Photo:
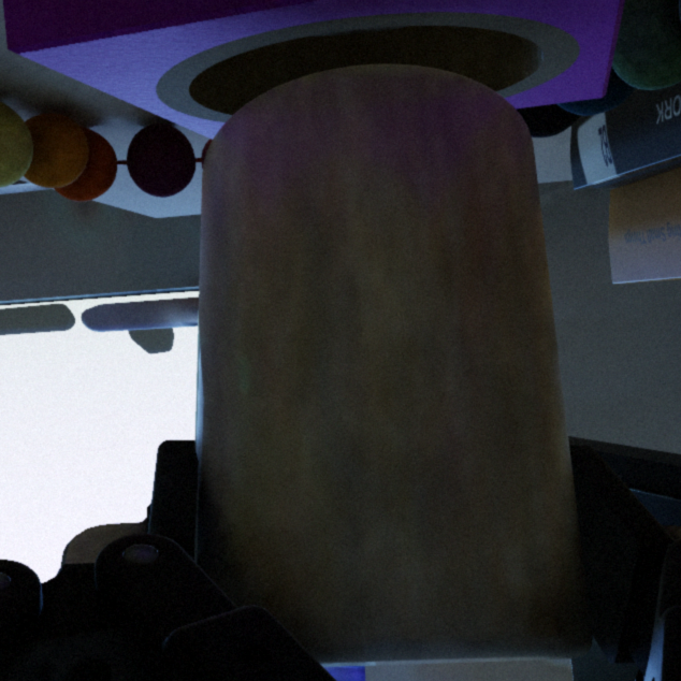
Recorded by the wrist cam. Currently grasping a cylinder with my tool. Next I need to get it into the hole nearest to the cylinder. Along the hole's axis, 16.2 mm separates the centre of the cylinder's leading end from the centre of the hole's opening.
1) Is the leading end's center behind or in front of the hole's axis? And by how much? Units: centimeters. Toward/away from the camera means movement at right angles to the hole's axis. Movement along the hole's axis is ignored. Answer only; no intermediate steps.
in front, 0.1 cm

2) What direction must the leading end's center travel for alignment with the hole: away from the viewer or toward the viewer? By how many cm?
away, 0.1 cm

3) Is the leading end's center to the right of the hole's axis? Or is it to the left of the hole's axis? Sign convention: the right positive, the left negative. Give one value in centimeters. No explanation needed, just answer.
-0.1

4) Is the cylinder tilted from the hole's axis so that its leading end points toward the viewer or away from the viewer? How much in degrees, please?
away, 24°

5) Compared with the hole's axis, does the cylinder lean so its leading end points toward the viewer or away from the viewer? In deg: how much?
away, 24°

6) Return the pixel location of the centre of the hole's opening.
x=363, y=82

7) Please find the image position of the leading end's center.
x=365, y=166

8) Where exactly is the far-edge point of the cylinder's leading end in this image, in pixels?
x=369, y=242

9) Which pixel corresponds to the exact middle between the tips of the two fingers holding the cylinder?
x=367, y=474

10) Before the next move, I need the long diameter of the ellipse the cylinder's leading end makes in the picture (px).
326 px

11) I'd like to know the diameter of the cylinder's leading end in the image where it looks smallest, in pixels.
183 px

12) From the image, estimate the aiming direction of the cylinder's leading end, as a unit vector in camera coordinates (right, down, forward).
[-0.02, -0.95, 0.30]

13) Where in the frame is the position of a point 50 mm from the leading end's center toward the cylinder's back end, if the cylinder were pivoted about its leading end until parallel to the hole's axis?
x=379, y=419

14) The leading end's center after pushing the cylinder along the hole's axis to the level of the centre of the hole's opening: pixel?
x=360, y=81
